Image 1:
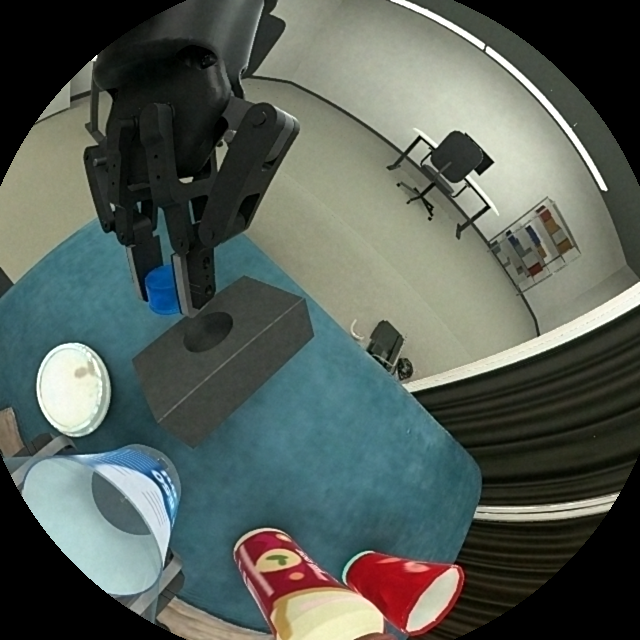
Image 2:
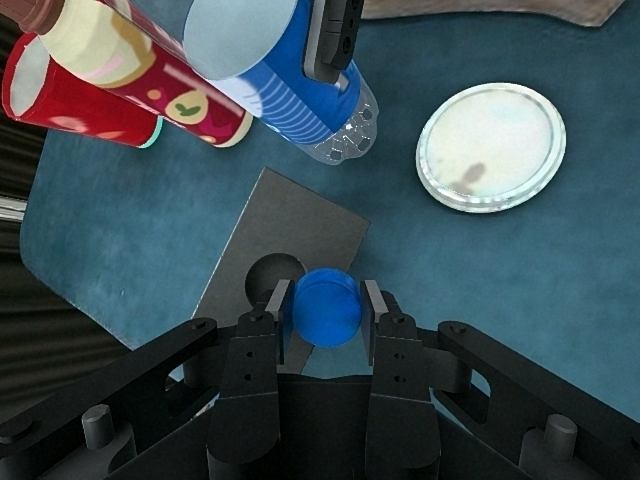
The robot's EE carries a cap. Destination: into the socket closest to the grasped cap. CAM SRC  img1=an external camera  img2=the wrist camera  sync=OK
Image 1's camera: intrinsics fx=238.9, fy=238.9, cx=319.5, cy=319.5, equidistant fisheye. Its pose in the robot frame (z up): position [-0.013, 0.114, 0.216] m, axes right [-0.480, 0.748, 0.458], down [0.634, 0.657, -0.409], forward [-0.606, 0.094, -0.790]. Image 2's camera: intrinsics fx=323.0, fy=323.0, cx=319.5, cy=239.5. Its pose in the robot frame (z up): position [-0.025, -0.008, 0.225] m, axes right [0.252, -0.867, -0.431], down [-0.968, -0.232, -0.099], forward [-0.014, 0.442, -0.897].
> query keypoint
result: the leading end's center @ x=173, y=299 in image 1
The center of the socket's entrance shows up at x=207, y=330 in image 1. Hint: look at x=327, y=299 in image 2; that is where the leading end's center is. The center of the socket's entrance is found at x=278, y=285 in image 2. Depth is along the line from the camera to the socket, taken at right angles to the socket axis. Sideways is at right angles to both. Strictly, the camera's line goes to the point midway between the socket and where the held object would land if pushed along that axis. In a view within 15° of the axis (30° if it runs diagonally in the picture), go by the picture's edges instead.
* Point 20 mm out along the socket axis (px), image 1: x=192, y=304
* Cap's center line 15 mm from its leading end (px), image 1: x=169, y=277
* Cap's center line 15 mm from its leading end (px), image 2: x=327, y=314
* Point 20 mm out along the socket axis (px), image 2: x=284, y=294
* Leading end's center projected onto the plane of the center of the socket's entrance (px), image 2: x=316, y=289
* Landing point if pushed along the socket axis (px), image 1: x=188, y=324
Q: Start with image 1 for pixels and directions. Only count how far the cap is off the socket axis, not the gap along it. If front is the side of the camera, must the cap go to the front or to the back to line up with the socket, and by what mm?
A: To the front, 19.2 mm.
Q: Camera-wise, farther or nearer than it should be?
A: Farther
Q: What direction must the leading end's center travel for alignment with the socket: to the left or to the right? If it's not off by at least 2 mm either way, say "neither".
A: Right
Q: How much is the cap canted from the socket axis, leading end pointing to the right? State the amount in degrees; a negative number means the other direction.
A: -16
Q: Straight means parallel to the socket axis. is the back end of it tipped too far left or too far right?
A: right
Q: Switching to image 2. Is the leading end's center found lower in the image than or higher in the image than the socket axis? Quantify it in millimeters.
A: Lower, 3.6 mm
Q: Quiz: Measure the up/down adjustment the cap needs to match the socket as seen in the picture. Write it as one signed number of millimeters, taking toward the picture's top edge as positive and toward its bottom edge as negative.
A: +3.6 mm
